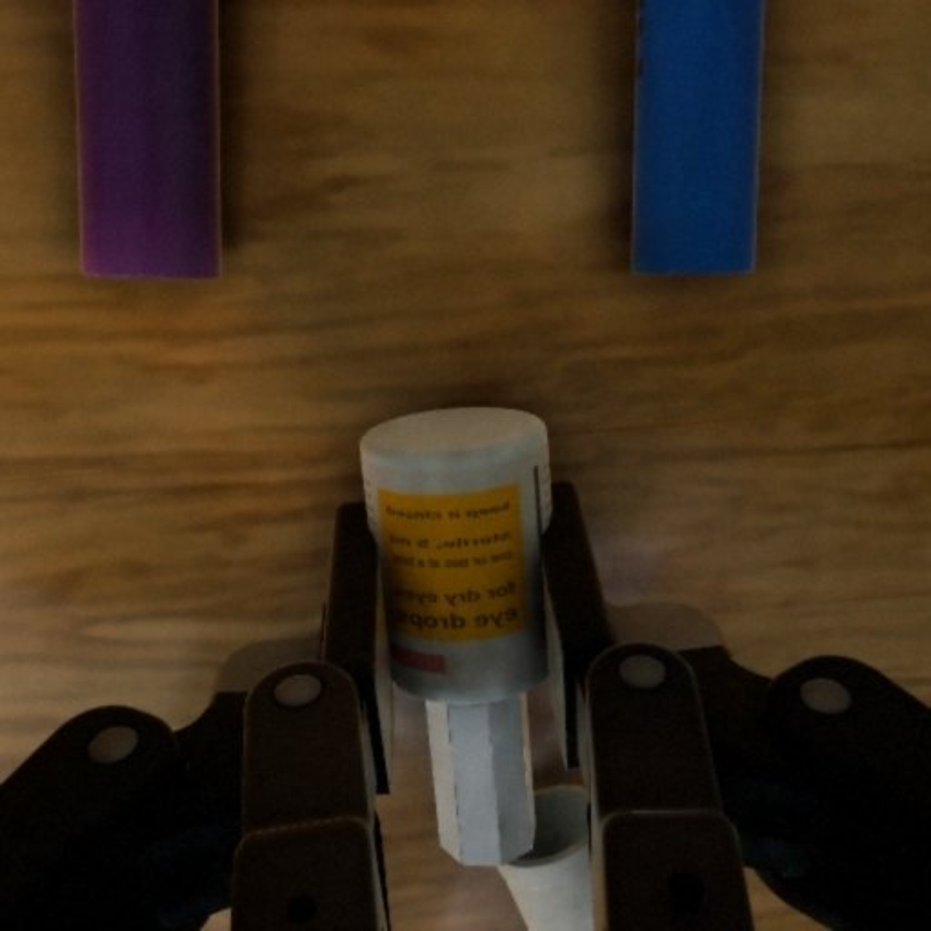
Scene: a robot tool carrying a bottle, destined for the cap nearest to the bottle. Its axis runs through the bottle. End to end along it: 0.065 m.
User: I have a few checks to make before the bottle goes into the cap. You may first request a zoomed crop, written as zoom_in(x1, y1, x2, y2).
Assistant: zoom_in(150, 471, 610, 931)
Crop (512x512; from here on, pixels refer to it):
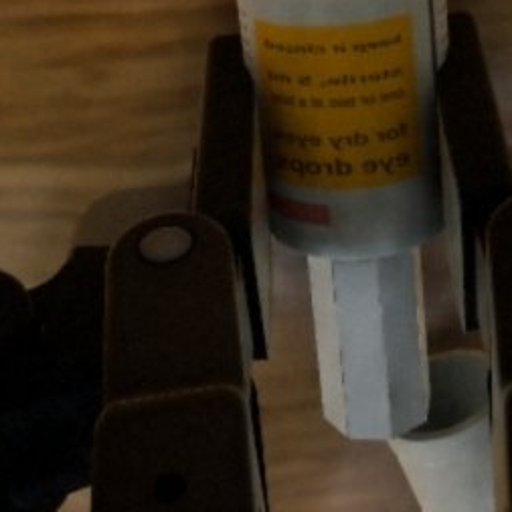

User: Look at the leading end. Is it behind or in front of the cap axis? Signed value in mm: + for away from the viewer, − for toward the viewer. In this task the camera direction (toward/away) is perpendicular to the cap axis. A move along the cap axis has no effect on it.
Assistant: -3.6

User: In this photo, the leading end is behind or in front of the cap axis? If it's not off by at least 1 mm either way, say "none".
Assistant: in front

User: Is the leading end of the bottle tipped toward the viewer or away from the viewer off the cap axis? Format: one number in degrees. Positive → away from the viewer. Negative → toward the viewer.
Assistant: 3

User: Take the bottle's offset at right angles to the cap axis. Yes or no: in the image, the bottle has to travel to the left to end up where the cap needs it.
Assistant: No

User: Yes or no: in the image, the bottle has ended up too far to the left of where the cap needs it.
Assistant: Yes

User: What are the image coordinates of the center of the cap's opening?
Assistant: (441, 392)

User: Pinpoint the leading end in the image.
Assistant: (377, 406)

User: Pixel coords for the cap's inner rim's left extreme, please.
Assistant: (388, 415)

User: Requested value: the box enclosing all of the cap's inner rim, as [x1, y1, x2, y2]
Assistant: [386, 354, 496, 432]

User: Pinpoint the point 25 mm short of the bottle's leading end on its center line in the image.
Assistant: (363, 243)

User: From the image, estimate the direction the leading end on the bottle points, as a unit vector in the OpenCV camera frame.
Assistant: [0.08, 0.95, 0.29]

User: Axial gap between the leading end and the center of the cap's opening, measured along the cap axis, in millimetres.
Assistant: 4.5 mm

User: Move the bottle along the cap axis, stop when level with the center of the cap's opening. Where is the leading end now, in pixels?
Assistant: (388, 432)

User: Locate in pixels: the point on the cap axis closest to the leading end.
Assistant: (431, 366)

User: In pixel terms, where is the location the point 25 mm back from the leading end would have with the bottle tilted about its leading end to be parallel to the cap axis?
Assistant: (314, 253)

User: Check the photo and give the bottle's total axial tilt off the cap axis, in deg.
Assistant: 15 deg
